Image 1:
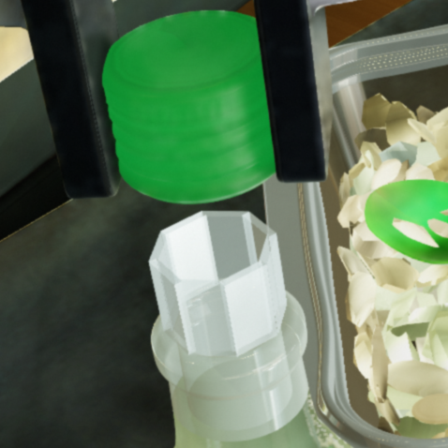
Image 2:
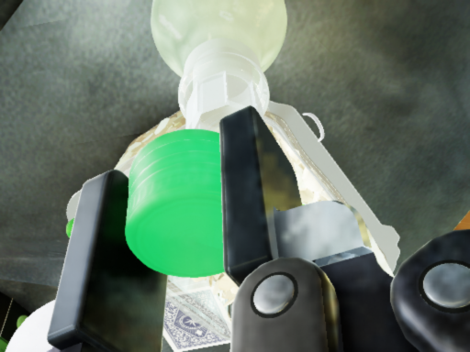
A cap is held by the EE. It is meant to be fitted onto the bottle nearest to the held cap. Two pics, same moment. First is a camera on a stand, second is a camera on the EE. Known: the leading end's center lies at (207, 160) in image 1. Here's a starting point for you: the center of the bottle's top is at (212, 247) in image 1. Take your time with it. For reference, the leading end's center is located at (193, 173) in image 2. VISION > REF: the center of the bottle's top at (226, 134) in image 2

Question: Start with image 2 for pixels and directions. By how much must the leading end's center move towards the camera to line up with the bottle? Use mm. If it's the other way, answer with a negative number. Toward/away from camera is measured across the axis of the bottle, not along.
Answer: -6.6

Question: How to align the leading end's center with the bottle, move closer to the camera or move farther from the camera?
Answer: Farther

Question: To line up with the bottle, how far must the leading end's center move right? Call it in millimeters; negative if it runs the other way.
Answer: 7.7

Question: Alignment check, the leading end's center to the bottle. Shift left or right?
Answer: Right

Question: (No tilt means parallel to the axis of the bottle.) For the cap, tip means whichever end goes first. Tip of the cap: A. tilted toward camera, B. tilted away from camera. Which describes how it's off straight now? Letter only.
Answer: A

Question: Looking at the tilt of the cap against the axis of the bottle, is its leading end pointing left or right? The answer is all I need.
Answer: Left
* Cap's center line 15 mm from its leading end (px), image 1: (190, 67)
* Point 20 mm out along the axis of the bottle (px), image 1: (192, 140)
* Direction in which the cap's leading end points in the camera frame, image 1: [0.15, 0.79, 0.60]
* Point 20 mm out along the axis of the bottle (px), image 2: (229, 187)
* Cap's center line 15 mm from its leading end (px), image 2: (194, 227)
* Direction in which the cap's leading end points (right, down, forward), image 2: [-0.08, -0.67, 0.74]
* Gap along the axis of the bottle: 22.8 mm
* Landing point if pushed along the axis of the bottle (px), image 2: (194, 112)
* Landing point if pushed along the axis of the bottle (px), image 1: (230, 284)

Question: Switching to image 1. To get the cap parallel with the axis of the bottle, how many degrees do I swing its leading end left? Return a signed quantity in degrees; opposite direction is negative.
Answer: 0.3

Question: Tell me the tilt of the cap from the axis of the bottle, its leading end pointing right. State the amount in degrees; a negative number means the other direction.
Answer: 0.3
